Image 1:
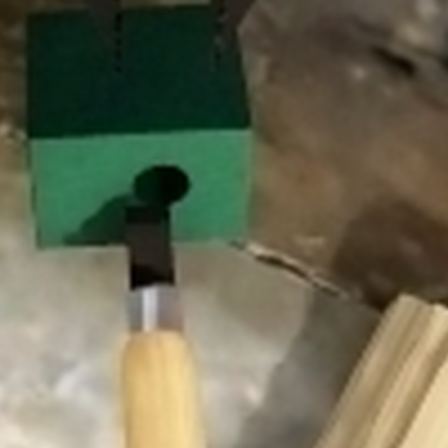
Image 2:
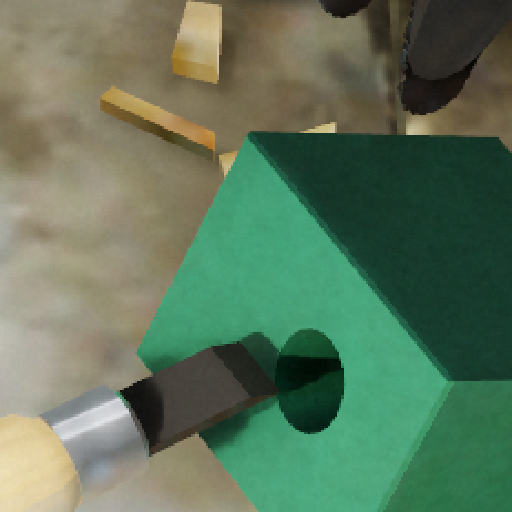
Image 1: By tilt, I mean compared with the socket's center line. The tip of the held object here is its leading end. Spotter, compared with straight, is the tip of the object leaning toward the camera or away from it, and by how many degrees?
Toward the camera, 31.3°
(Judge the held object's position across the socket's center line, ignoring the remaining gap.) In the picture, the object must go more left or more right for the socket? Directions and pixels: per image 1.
More right
